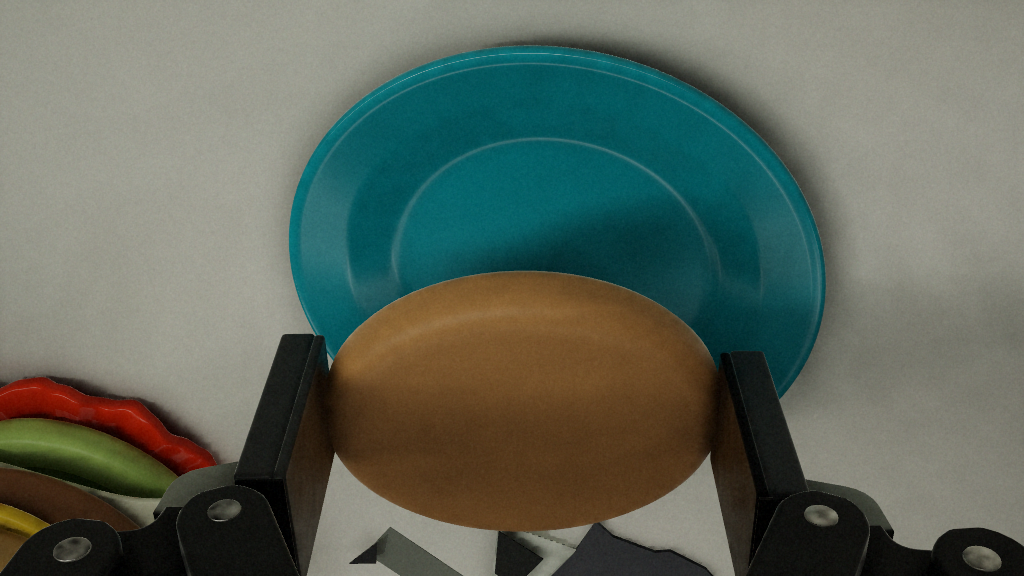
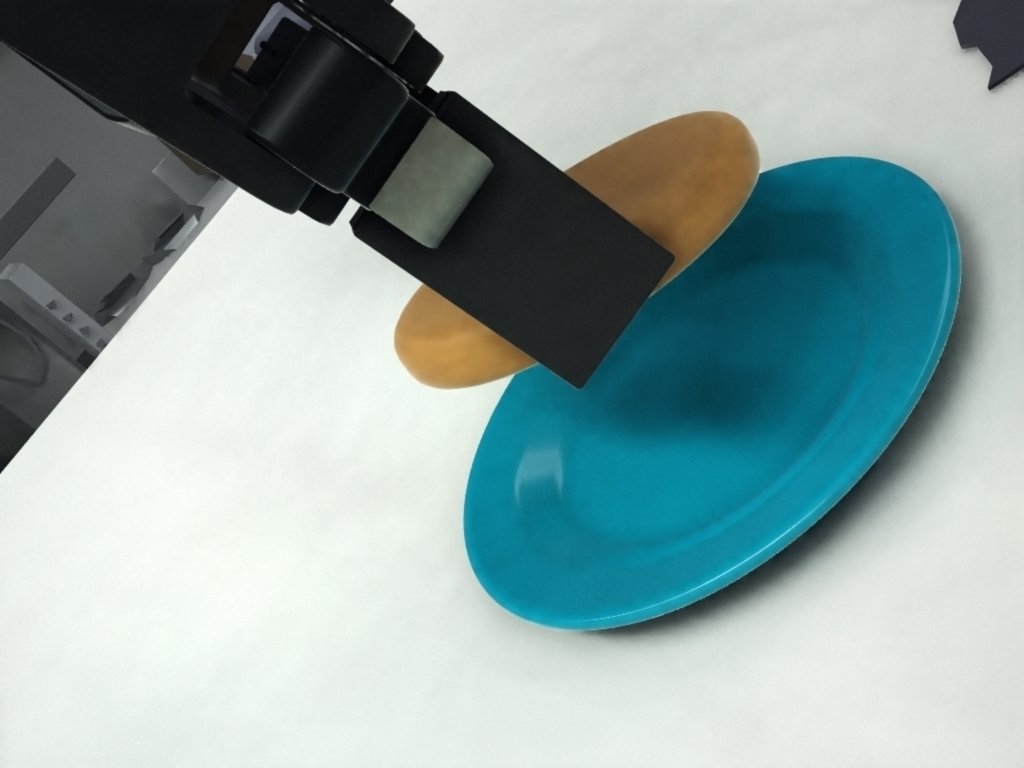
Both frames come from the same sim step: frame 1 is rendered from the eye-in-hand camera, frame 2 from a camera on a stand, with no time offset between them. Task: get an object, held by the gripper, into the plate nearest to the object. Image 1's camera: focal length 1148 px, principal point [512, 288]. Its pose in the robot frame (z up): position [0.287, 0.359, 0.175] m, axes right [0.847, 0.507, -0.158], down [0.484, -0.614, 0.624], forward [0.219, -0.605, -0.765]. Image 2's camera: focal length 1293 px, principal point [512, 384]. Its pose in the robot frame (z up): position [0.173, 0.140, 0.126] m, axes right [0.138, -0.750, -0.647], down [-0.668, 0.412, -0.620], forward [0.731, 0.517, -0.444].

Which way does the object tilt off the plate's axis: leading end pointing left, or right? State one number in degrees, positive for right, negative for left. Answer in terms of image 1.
-10.4

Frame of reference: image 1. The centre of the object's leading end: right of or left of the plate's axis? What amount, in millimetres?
0 mm

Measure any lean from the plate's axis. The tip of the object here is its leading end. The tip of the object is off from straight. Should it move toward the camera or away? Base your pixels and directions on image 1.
away

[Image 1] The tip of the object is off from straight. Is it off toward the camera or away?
toward

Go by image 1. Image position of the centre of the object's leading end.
[522, 390]

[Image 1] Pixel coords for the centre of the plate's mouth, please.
[546, 293]

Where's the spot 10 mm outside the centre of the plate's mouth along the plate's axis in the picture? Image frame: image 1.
[538, 328]

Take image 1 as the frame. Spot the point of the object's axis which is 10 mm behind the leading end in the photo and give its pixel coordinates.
[523, 440]

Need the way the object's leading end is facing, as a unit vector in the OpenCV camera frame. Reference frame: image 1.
[0.00, -0.76, 0.66]

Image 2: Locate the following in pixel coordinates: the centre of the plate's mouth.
[682, 371]

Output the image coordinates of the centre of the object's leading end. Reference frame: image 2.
[587, 271]

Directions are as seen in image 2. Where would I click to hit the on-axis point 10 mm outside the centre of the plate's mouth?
[646, 334]

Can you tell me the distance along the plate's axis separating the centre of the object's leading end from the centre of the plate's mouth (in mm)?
26 mm

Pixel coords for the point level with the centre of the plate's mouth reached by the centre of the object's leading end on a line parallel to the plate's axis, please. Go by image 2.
[683, 372]

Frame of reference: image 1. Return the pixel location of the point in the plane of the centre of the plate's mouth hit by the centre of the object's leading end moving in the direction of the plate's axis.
[543, 293]

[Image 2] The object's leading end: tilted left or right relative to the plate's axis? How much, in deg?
Left, 9.5 degrees

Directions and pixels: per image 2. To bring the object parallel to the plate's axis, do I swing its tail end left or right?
Left

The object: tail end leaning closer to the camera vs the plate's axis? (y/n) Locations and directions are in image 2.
No

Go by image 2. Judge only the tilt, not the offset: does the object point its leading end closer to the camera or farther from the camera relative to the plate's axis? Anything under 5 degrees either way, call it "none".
Closer
